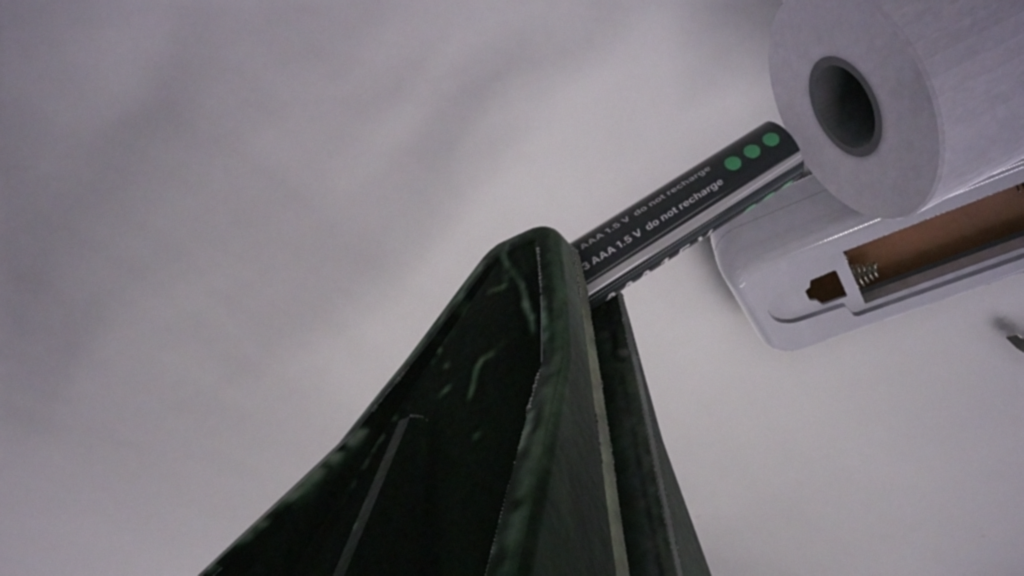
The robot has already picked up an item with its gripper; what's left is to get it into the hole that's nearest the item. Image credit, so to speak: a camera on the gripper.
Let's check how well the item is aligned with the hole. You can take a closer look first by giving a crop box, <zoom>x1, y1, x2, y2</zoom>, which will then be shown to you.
<zoom>540, 50, 940, 450</zoom>
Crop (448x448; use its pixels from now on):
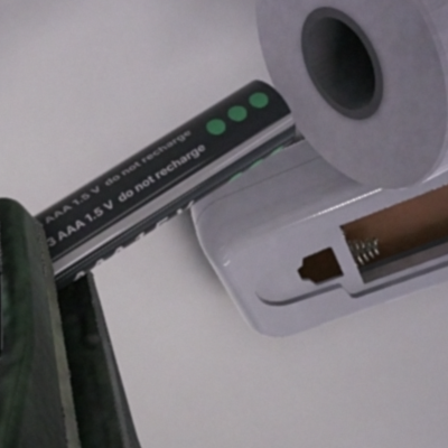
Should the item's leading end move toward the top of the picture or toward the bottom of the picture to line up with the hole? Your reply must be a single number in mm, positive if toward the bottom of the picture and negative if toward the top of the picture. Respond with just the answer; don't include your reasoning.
-1.5
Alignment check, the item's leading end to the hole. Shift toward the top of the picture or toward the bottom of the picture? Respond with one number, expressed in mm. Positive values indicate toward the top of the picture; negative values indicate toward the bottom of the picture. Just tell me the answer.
1.5
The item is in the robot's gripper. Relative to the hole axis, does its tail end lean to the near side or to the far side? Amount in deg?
Near side, 1°
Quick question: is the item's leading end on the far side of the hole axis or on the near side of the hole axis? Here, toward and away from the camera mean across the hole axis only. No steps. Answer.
Near side
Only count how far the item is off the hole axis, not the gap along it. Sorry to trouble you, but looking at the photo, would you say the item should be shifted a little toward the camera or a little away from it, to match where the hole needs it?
away
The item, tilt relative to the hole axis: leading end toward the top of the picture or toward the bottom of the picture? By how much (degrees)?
Up, 5°
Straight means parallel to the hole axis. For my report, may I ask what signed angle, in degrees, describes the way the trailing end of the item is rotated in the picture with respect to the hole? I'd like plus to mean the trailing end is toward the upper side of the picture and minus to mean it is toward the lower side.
-5°
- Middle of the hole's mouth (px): (340,64)
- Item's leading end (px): (272,110)
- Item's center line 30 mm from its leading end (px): (93,222)
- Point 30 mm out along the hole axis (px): (157,155)
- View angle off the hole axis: 59°
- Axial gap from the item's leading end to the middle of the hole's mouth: 13.2 mm
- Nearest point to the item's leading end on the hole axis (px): (260,103)
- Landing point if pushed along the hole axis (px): (353,69)
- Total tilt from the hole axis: 5°
